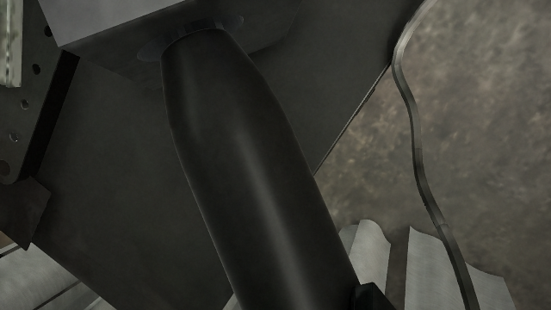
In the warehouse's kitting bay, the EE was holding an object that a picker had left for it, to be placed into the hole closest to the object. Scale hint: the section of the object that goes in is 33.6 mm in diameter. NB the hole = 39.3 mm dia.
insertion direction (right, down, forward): [-0.36, -0.93, -0.09]
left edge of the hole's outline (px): (137, 59)
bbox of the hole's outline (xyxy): [137, 14, 243, 61]
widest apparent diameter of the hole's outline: 113 px
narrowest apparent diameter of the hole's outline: 29 px
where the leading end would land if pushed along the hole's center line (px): (190, 36)
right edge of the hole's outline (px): (244, 20)
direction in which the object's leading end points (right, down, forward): [-0.39, -0.92, 0.04]

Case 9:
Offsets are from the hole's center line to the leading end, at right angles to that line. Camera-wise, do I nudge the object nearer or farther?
farther

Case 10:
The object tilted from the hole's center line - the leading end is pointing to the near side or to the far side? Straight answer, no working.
far side

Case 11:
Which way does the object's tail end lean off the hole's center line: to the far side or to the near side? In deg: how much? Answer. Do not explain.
7° to the near side
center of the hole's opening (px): (191, 39)
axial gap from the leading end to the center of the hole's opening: 3.0 mm
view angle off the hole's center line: 76°
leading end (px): (194, 44)
